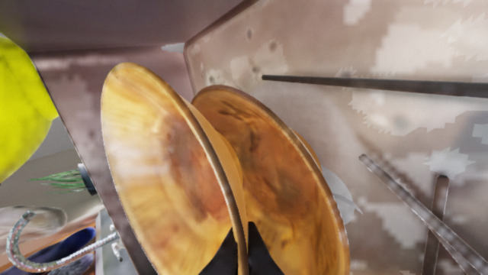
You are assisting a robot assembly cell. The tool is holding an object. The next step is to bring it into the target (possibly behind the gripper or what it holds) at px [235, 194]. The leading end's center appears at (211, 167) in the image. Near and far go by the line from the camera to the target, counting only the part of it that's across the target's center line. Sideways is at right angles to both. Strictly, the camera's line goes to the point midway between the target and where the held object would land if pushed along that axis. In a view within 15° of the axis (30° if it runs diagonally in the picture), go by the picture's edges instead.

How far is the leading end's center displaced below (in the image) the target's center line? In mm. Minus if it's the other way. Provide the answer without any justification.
-33.3

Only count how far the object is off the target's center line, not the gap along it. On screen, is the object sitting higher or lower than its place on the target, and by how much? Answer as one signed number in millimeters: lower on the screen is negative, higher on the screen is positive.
+33.3 mm

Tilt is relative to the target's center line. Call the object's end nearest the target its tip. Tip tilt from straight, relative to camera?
13° away from the camera.

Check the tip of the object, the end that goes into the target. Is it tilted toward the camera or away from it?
Away from it
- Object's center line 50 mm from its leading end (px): (159, 192)
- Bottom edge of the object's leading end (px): (231, 204)
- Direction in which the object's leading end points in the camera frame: [0.63, -0.24, 0.74]
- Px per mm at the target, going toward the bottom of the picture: 1.1
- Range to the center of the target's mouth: 18.5 cm
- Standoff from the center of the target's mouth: 11.4 mm
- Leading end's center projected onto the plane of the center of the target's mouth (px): (221, 162)
